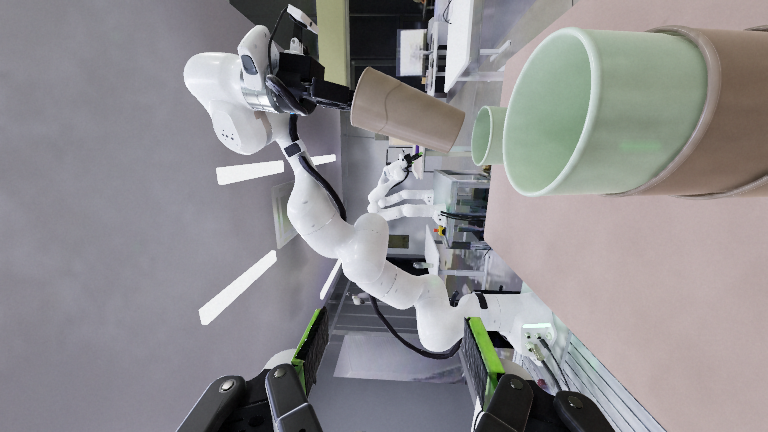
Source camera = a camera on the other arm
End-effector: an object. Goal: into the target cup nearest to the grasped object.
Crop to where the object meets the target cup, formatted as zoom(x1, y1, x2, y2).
zoom(340, 10, 560, 230)
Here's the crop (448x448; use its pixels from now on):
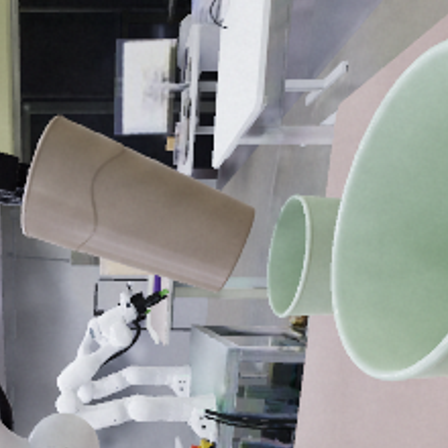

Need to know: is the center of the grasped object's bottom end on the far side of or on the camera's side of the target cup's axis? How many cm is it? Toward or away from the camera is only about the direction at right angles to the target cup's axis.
Can't tell exactly from this view: probably between 1.40 cm to the camera's side and 0.70 cm to the far side. A closer look or another angle would help.

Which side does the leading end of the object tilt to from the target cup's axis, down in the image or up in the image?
Down

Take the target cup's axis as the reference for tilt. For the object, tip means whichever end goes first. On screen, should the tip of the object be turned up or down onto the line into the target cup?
up

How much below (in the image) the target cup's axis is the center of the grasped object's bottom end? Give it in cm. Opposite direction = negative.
-0.41

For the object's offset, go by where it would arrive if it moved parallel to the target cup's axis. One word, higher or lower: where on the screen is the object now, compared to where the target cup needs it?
higher
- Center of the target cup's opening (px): [285, 258]
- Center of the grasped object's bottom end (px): [236, 251]
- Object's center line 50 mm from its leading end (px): [175, 228]
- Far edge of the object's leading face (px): [229, 253]
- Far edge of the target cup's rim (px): [269, 257]
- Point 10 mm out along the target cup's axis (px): [272, 257]
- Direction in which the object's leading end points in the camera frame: [0.93, 0.36, -0.01]
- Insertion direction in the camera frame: [1.00, 0.03, -0.05]
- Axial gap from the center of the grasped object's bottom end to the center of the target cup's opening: 3.71 cm
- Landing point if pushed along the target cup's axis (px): [284, 252]
